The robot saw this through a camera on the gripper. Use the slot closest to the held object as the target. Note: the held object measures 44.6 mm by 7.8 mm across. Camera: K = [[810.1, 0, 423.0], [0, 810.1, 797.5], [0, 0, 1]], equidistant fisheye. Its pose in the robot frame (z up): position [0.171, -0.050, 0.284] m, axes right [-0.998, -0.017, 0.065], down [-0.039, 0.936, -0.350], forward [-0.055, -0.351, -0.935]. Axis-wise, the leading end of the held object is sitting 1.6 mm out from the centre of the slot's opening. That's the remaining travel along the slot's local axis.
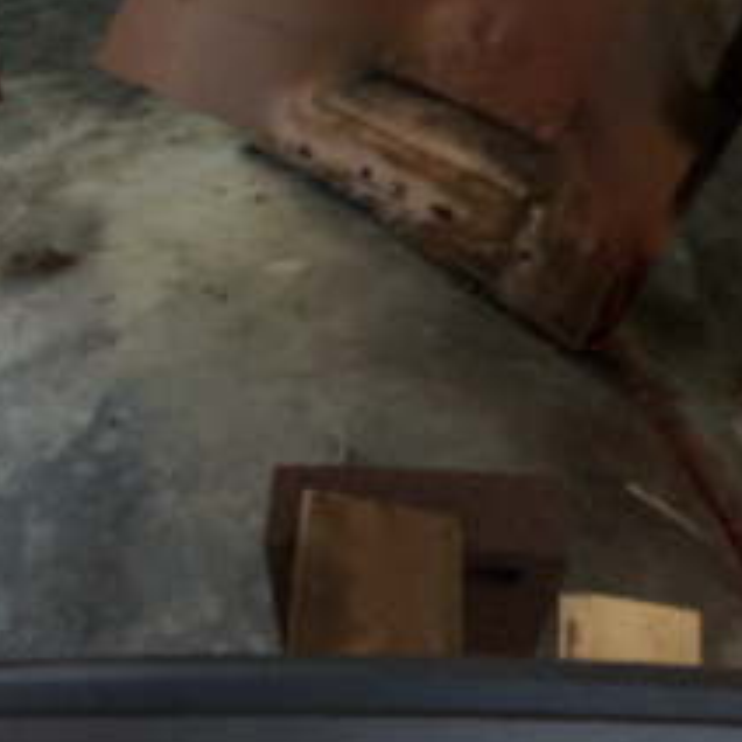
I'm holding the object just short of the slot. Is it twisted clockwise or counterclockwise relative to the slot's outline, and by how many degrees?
Clockwise, 11.6 degrees.

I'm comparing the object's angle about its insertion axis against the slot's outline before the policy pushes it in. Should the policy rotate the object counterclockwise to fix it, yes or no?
Yes.

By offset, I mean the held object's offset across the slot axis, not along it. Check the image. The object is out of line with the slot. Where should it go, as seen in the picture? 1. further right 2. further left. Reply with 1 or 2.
1

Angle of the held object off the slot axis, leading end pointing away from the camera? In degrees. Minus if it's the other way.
-2.3

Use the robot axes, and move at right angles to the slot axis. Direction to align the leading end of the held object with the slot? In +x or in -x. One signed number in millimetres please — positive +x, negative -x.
-20

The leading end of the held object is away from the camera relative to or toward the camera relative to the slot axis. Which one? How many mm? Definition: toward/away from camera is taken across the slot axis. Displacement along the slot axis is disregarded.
toward, 32 mm

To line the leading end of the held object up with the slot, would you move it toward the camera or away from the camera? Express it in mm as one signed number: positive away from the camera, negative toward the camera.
+32

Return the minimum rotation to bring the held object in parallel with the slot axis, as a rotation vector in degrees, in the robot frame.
[2, 0, 0]

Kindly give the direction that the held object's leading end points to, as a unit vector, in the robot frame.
[0.01, -1.00, 0.04]

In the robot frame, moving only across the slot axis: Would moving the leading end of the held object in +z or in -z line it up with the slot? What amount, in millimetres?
-z, 31 mm

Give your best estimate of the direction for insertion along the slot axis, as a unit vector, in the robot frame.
[0.01, -1.00, 0.00]
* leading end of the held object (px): (383, 509)
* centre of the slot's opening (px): (446, 573)
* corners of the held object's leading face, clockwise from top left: (304, 488), (465, 514), (457, 530), (300, 506)
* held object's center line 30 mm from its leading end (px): (379, 600)
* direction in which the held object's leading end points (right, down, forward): [0.01, -0.95, 0.31]
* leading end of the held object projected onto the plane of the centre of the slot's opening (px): (383, 505)
